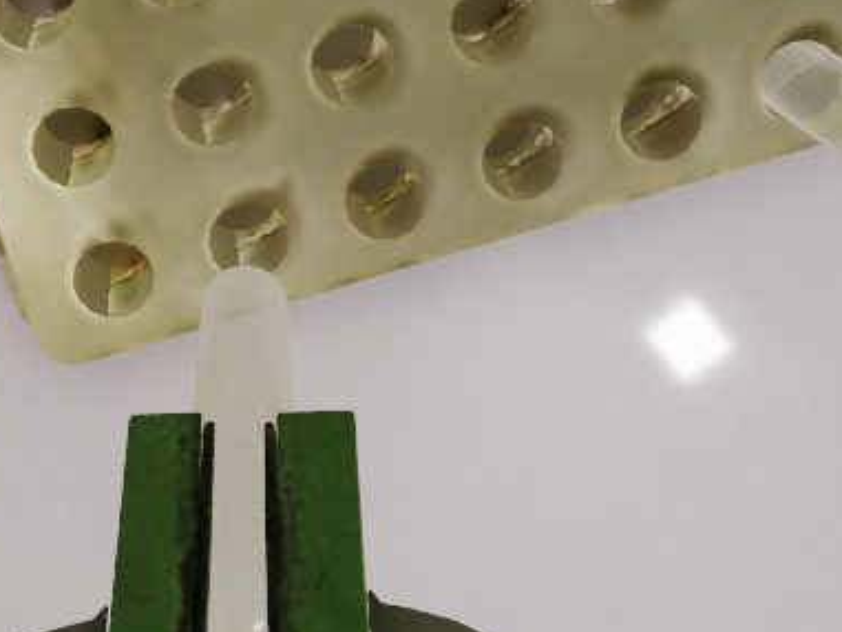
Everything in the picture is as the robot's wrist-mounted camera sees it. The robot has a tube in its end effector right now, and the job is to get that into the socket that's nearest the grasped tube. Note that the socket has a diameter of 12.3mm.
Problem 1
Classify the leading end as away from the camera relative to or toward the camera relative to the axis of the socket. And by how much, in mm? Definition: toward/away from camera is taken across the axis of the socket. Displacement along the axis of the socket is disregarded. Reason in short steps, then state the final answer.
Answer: Leading end at (244, 304), socket at (249, 240)
Gap along the axis ≈ 28.2 mm
Pushed straight in, it lands at (232, 230)
Its miss has a component of 12.8 px toward the camera
Scale that way ≈ 6.32 px/mm
Offset = 12.8 / 6.32 = 2.0 mm
Answer: Toward, 2.0 mm

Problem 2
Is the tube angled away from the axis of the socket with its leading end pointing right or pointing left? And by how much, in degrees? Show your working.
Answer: Leading end at (244, 304)
50 mm back along its center line: (241, 504)
If it were straight, that would be at (275, 497)
The difference has a component of 35.3 px left
At about 9.94 px/mm, that's 35.3 / 9.94 = 3.6 mm
Its back end leans asin(3.6 / 50) = 4° that way, so its leading end points right
Answer: Right, 4°
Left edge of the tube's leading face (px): (201, 310)
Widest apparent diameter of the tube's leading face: 86 px
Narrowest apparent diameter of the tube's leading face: 79 px
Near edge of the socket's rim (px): (242, 201)
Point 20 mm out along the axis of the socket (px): (258, 291)
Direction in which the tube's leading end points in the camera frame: [0.02, -0.30, 0.95]
